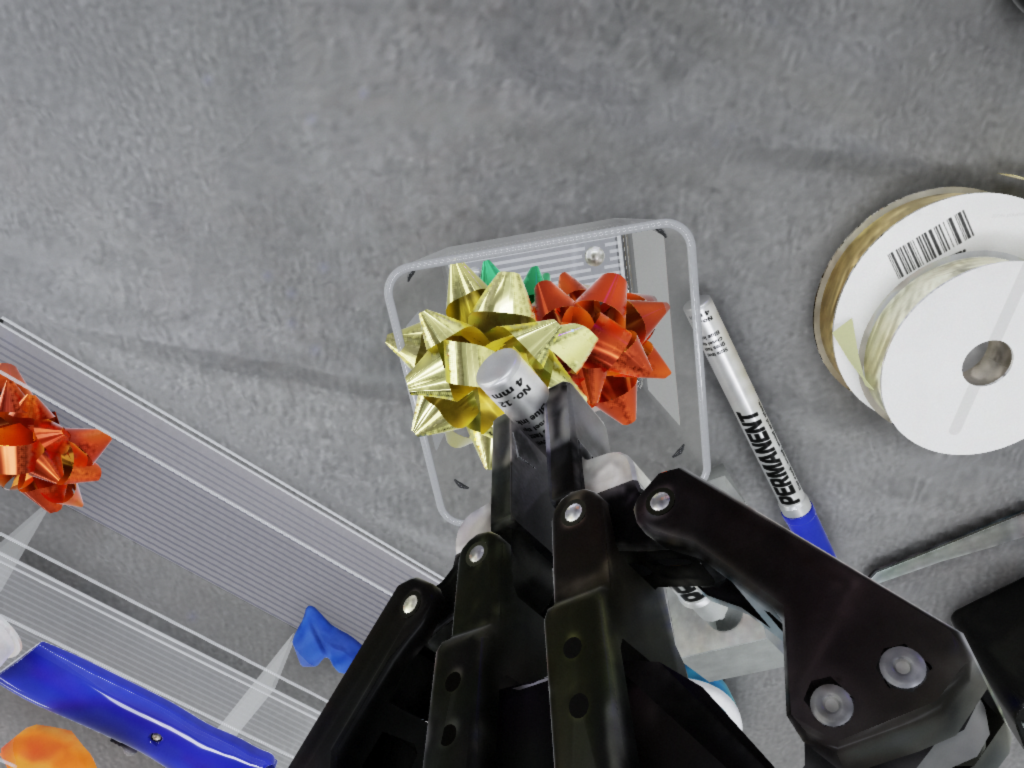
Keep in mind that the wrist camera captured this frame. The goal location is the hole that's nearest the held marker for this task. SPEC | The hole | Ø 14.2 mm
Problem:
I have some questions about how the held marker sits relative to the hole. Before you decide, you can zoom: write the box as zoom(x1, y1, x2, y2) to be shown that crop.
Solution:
zoom(670, 570, 790, 690)
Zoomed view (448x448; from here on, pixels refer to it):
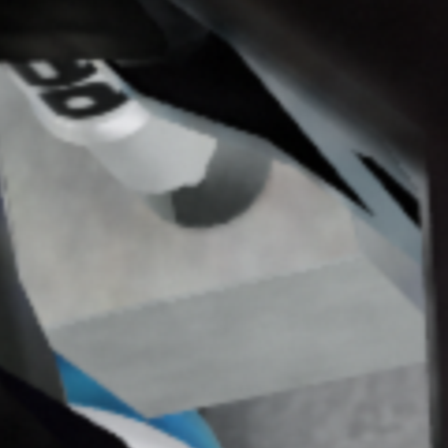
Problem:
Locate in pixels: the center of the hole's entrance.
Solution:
(198, 153)
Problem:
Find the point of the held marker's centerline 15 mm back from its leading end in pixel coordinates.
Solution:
(128, 101)
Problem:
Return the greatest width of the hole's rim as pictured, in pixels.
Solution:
148 px
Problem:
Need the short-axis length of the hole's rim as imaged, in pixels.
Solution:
143 px
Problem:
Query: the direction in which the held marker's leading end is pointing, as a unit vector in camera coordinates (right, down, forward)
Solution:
[0.57, 0.63, 0.53]
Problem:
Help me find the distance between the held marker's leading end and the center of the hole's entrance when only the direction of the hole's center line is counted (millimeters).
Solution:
4 mm
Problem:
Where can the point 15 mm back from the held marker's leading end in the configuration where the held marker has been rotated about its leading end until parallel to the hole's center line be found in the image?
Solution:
(136, 120)
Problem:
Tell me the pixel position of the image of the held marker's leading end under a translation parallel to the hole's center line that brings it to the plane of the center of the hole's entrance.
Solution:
(211, 190)
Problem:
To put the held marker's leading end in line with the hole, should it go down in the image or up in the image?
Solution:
up
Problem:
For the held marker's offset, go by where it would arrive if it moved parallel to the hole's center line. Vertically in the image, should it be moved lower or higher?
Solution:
Higher
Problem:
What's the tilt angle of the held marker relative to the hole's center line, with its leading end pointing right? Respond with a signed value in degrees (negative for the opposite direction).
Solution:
2
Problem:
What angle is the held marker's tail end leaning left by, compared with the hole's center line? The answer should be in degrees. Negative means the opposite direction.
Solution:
2
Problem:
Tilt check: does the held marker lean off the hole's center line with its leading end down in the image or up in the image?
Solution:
down
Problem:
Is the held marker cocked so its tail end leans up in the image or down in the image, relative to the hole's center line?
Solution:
up
